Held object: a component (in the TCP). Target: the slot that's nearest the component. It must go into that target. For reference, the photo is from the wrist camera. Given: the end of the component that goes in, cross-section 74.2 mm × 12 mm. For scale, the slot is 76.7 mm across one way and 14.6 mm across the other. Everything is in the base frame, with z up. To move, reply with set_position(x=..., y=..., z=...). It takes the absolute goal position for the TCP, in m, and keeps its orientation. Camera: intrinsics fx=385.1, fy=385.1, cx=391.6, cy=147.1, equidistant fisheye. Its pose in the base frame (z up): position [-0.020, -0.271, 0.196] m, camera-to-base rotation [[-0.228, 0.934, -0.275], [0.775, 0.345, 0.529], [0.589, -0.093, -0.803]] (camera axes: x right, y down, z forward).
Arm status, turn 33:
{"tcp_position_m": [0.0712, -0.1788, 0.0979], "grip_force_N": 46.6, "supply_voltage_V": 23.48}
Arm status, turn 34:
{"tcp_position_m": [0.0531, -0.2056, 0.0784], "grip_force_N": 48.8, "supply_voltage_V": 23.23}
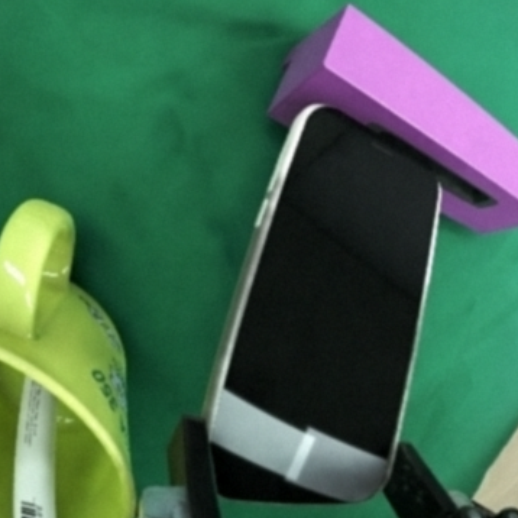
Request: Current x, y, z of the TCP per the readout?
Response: [0.0531, -0.2056, 0.0784]
